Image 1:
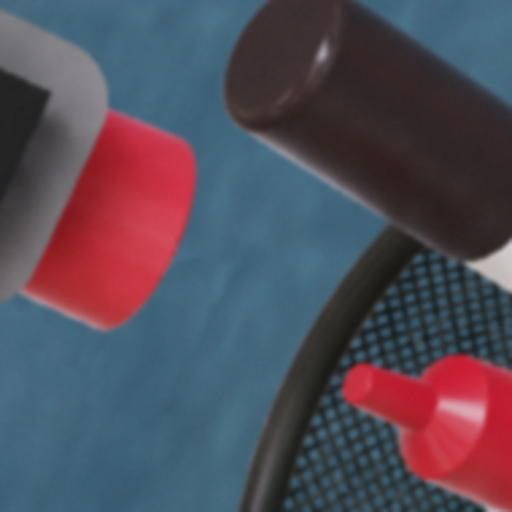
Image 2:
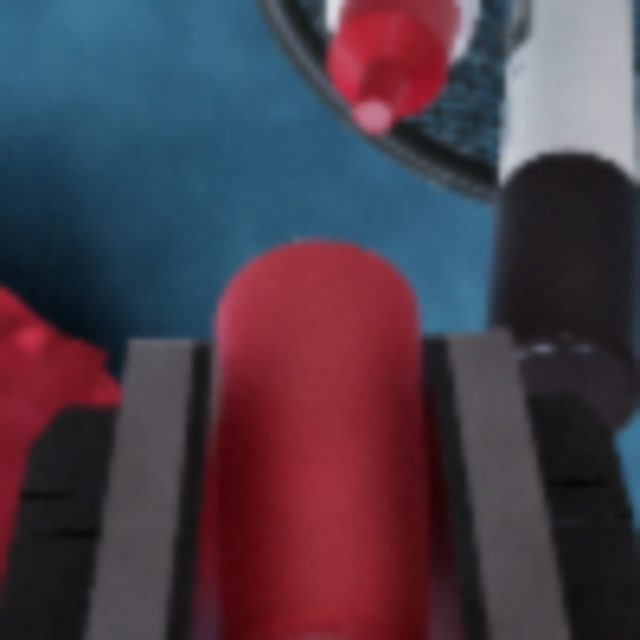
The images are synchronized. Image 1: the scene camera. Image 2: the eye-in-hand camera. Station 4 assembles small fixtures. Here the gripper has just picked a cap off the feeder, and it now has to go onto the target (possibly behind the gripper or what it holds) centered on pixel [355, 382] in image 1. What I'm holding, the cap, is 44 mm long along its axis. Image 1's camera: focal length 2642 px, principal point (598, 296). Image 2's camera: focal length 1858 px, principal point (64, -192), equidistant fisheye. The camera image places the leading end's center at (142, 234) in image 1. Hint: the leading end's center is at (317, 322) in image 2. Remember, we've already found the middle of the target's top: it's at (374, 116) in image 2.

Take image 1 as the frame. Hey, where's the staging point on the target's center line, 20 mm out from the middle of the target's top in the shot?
(178, 314)

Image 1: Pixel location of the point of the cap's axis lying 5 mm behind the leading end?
(90, 212)

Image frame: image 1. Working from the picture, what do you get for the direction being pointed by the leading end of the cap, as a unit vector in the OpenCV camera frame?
[0.78, 0.37, 0.51]

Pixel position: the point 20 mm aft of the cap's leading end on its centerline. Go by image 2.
(321, 472)

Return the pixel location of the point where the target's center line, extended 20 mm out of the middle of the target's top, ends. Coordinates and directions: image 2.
(352, 224)

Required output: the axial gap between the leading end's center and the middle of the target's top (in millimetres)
27.7

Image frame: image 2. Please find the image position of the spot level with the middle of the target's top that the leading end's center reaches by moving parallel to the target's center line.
(352, 162)

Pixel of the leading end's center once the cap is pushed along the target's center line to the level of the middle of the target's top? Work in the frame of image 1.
(390, 336)

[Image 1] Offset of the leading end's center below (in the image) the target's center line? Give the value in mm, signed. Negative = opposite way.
-5.2

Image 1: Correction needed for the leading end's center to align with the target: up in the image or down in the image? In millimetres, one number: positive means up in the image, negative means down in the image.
-5.2

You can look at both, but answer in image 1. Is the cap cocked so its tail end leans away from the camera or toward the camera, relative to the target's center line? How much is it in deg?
8 deg away

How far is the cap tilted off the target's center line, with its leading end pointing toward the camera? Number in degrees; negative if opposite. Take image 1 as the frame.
8

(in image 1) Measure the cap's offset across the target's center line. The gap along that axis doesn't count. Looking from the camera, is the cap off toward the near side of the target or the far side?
Near side

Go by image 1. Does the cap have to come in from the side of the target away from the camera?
No
